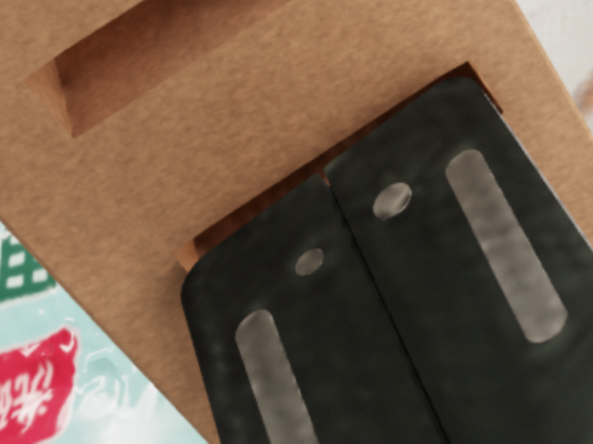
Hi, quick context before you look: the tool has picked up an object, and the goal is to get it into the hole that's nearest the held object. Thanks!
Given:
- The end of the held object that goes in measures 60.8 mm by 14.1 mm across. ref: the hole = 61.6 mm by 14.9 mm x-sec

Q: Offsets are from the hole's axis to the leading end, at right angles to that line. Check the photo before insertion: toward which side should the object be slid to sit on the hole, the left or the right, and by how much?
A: The right, 1.1 mm

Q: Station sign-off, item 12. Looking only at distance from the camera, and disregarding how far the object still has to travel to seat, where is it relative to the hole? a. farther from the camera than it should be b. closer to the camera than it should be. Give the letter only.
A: b

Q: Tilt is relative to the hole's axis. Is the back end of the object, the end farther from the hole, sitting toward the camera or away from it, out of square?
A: Toward the camera

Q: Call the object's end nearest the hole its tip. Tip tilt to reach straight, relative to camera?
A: 2° toward the camera.

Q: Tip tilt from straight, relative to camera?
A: 2° away from the camera.

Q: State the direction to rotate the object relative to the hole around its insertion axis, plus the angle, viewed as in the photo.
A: clockwise, 4°
